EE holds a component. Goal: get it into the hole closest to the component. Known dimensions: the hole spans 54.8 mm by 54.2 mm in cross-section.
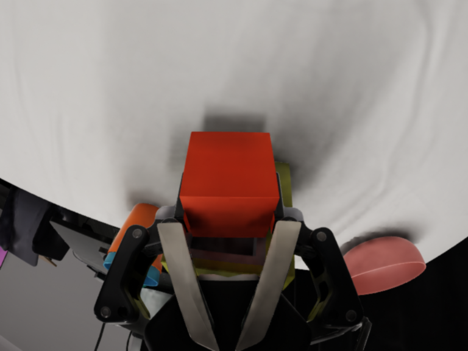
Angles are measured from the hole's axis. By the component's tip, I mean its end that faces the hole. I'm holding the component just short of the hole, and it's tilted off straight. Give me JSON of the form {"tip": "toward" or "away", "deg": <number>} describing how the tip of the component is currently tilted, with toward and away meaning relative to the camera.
{"tip": "away", "deg": 4.0}
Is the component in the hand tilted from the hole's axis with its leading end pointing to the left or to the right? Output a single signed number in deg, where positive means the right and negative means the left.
0.4
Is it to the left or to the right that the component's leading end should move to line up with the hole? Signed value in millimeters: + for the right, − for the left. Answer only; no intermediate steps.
-5.5
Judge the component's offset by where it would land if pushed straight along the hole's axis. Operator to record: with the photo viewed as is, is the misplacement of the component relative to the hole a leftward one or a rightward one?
Rightward
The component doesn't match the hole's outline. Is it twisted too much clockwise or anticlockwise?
anticlockwise
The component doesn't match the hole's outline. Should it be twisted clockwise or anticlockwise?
clockwise
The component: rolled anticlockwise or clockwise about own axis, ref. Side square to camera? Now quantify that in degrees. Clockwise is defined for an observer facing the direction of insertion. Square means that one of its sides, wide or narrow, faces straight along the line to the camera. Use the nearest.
Clockwise, 0.1°
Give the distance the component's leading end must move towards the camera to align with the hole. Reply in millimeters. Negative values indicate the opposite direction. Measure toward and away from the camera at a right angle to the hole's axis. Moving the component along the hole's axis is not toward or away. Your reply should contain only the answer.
10.6
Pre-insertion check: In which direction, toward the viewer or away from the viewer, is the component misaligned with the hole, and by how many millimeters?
Away from the viewer, 10.6 mm
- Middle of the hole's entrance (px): (222, 220)
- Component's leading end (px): (229, 206)
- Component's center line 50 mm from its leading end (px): (229, 164)
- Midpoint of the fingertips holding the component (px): (229, 176)
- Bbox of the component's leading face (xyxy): [192, 179, 265, 237]
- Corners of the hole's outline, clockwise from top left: (195, 189), (259, 196), (255, 256), (180, 246)
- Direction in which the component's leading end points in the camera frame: [-0.02, 0.62, 0.78]
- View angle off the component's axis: 30.7°
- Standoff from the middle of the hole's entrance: 3.3 mm
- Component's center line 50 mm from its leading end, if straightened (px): (230, 160)
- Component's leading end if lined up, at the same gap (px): (222, 218)
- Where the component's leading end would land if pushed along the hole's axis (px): (229, 208)
